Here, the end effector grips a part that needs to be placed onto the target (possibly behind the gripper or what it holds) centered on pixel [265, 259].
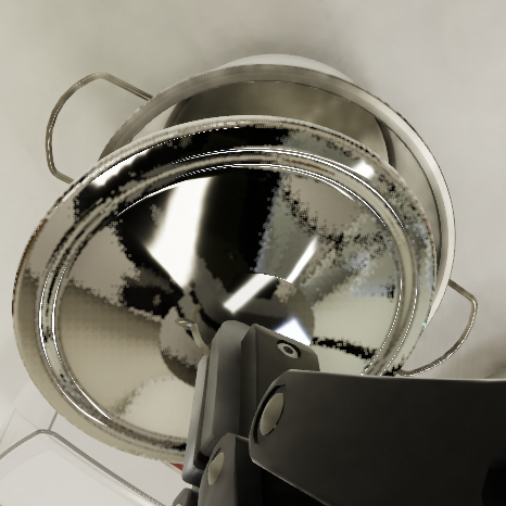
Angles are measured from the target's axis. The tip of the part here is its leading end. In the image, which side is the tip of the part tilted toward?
Left
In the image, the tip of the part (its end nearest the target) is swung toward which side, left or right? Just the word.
left
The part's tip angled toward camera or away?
toward
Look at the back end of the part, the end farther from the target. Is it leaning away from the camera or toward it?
Away
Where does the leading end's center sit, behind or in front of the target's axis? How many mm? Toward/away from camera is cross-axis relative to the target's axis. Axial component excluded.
behind, 9.8 mm
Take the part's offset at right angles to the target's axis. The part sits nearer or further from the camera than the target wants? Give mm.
Further, 9.8 mm.
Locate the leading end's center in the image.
[235, 327]
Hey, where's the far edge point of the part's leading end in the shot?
[212, 459]
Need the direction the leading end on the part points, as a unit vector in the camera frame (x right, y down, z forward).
[-0.19, -0.39, 0.90]
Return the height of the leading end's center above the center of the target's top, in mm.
17.2 mm
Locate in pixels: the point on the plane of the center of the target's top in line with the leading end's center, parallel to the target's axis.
[242, 290]
